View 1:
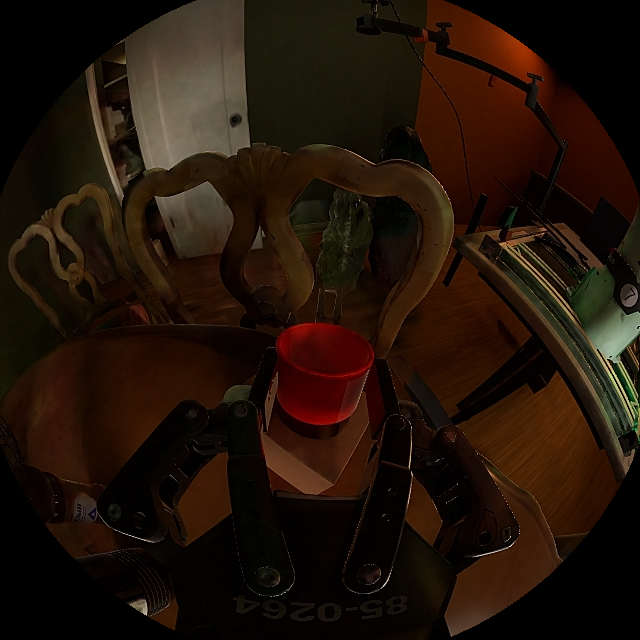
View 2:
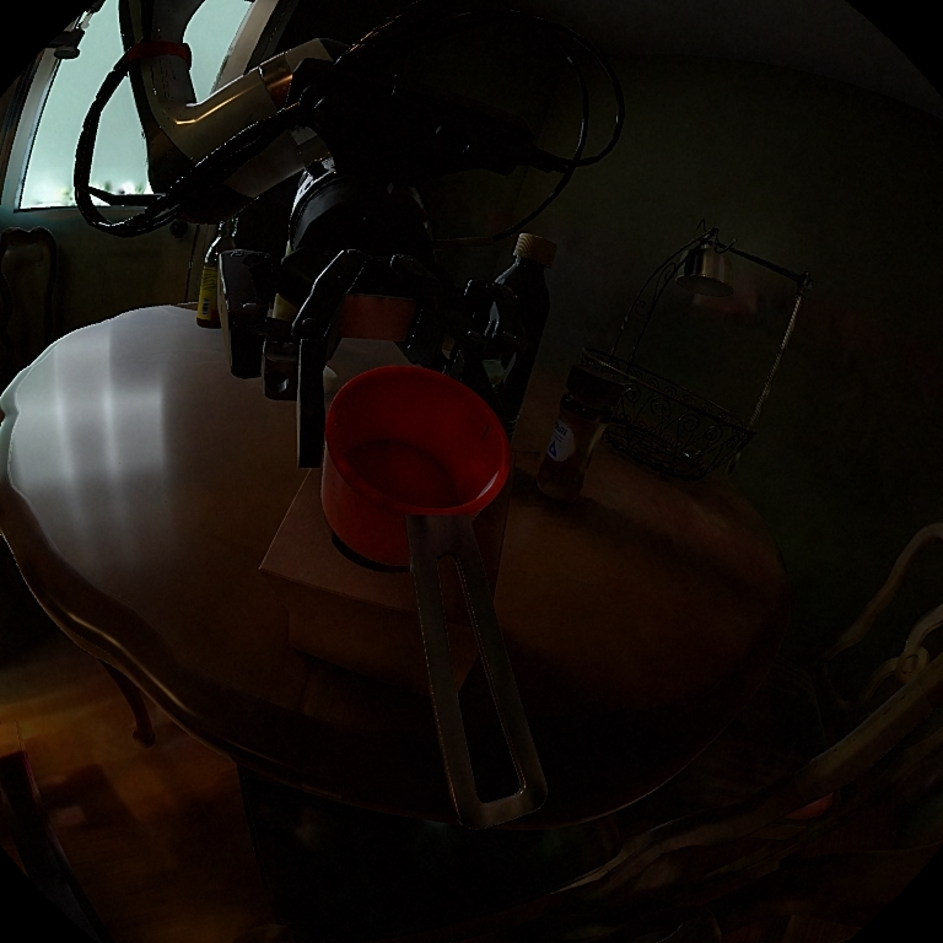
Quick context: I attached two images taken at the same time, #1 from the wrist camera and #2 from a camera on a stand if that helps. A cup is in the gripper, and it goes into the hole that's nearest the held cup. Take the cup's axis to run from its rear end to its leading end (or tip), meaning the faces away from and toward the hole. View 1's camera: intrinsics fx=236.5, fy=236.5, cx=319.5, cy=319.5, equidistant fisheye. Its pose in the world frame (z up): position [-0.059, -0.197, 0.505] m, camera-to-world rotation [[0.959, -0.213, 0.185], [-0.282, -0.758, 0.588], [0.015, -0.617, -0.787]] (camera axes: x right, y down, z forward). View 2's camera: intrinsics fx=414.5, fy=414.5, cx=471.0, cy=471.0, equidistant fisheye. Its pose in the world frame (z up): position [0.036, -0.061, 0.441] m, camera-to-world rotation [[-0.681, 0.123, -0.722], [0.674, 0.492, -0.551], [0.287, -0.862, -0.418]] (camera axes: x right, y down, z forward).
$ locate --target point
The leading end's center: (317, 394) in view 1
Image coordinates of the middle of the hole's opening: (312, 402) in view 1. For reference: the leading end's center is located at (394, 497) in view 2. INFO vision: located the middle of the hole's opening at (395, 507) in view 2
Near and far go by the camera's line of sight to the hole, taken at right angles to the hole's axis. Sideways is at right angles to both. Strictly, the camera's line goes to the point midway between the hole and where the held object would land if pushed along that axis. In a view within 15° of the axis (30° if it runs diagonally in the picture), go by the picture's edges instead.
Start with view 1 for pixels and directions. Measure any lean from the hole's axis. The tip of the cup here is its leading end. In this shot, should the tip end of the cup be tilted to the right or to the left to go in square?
It should be tilted to the left.
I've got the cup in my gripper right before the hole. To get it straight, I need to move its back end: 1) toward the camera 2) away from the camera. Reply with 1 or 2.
1
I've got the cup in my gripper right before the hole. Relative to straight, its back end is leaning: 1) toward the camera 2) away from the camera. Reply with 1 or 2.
2
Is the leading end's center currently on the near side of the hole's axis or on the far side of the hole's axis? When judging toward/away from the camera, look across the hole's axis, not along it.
Far side
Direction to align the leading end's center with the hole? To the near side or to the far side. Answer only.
Near side
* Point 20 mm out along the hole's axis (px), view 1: (324, 383)
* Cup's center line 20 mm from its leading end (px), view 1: (321, 368)
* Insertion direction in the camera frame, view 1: [-0.35, 0.77, 0.54]
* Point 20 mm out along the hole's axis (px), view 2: (392, 470)
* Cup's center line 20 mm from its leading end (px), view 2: (409, 463)
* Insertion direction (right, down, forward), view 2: [-0.10, 0.65, 0.76]
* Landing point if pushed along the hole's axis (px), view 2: (395, 510)
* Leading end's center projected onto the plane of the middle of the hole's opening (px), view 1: (313, 401)
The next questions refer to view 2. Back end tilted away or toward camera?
toward
